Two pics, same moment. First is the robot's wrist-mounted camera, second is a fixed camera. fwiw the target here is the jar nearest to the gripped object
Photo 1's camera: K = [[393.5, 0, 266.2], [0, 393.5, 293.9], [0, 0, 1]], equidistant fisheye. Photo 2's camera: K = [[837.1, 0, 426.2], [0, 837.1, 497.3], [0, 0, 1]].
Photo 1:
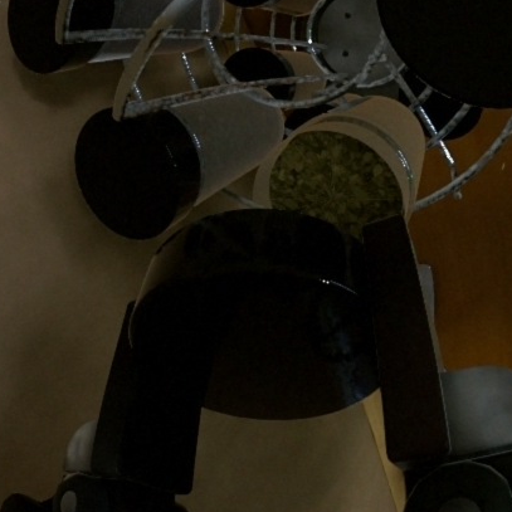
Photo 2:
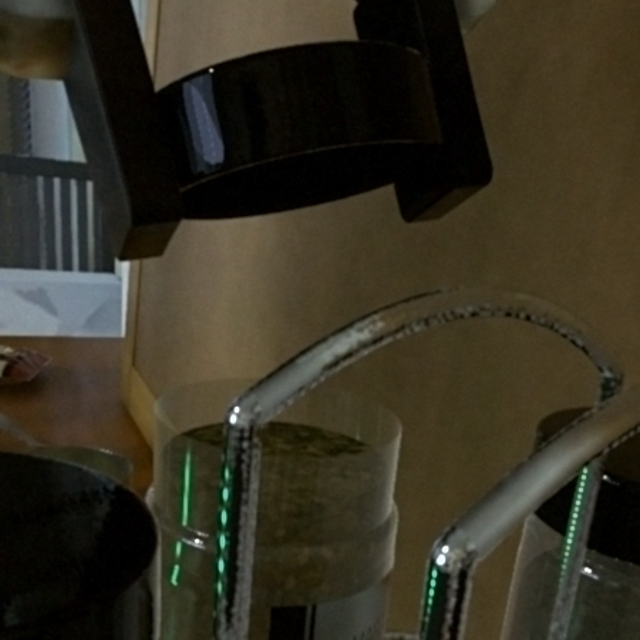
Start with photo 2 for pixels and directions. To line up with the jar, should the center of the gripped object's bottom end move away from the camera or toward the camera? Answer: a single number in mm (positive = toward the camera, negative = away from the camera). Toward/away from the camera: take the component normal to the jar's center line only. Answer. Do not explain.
+6.5
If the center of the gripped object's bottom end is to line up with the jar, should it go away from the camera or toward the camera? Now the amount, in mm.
toward, 6.5 mm
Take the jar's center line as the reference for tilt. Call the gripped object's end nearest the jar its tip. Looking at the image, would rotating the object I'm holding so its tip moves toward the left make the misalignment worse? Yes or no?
No
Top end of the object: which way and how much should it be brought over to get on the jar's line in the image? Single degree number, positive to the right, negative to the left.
18°
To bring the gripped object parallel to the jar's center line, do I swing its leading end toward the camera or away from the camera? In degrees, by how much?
away, 14°
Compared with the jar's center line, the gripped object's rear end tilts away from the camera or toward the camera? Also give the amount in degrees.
away, 14°
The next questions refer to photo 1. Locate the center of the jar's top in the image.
(333,198)
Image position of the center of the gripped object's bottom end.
(266,308)
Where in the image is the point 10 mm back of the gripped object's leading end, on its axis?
(262,353)
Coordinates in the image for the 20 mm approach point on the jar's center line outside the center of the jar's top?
(309,228)
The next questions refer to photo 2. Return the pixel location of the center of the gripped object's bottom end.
(304,184)
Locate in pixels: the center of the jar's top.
(278,457)
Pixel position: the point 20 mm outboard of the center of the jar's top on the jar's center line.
(286,338)
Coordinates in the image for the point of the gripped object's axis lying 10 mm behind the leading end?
(288,116)
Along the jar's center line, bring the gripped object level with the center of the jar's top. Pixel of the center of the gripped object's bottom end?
(285,444)
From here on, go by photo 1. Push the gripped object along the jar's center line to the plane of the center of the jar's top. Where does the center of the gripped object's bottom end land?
(328,220)
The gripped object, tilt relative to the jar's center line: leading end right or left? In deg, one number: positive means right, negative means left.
-19
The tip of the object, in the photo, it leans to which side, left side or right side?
left
